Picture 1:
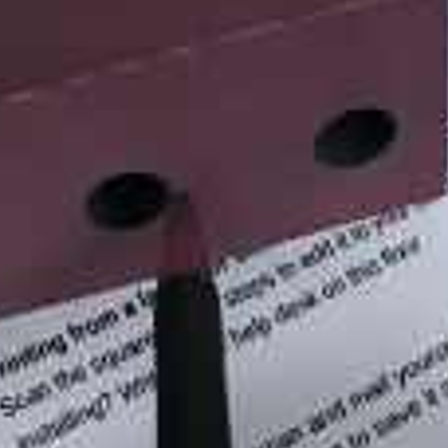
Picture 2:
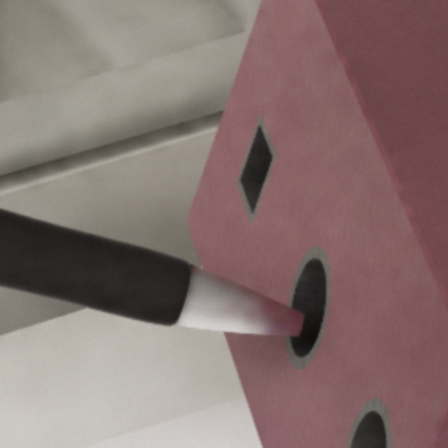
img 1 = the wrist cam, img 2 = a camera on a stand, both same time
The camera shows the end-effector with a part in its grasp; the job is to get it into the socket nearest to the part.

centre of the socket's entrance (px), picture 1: [127, 202]
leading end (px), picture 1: [182, 197]
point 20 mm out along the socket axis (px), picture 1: [150, 297]
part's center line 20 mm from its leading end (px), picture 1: [186, 298]
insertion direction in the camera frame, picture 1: [-0.21, -0.73, 0.65]
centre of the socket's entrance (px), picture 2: [308, 307]
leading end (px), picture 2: [300, 325]
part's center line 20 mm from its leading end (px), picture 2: [169, 291]
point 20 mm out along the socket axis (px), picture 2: [181, 287]
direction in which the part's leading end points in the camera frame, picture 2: [0.96, 0.25, 0.09]
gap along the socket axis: 3.8 mm
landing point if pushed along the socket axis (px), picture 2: [325, 329]
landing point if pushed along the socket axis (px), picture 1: [177, 179]
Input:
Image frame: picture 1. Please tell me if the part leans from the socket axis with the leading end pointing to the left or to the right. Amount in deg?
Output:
10 degrees right
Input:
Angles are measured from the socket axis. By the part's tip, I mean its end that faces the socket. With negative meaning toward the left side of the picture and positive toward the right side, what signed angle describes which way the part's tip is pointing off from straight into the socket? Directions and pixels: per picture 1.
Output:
+10°
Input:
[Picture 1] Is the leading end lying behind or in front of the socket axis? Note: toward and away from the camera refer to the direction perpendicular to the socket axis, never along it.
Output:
in front
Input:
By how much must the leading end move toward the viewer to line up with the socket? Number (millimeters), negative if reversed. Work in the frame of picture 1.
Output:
-2.4
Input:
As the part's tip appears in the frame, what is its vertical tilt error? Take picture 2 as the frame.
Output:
Tip tilted down
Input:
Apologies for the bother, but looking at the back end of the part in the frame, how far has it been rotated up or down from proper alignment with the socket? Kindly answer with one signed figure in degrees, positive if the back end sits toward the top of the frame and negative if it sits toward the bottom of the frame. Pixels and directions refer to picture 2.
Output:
+5°
